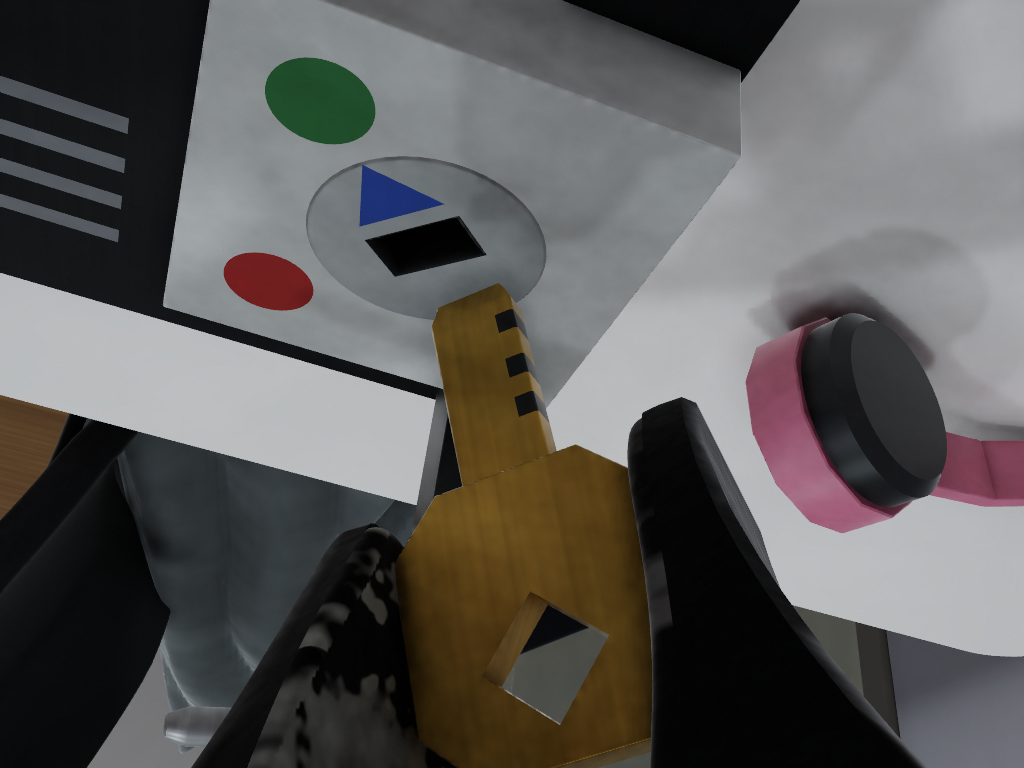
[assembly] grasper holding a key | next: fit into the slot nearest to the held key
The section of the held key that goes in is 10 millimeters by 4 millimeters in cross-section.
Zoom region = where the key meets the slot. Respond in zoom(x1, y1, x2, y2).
zoom(200, 140, 630, 570)
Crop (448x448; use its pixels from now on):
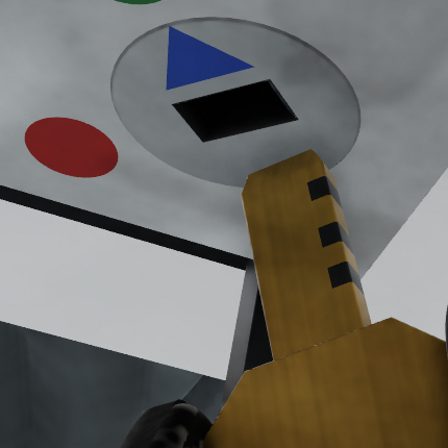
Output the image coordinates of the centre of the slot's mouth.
(235,112)
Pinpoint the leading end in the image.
(282,164)
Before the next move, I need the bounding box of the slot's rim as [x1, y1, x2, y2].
[179, 83, 291, 138]
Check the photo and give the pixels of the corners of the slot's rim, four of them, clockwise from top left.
(179,106), (267,83), (291,117), (204,138)
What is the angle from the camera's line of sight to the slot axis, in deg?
50
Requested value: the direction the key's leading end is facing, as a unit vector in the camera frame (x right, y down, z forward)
[-0.20, -0.83, 0.52]
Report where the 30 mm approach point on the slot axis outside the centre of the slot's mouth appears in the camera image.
(190,328)
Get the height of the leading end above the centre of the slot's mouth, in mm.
9
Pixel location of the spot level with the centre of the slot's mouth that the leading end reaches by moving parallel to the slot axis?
(293,102)
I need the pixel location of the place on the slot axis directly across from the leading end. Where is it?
(222,173)
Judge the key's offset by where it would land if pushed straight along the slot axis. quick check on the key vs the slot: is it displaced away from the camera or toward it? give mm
toward the camera, 4 mm
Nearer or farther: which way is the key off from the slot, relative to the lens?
Nearer
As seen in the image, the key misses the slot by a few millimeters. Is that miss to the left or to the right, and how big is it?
To the right, 6 mm
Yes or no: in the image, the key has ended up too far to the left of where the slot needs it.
No
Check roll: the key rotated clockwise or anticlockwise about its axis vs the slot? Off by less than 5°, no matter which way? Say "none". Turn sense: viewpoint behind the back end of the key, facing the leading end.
none
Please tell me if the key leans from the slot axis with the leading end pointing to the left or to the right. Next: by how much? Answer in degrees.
18° left
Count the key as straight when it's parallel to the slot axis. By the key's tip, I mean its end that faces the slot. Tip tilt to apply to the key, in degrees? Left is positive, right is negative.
-18°
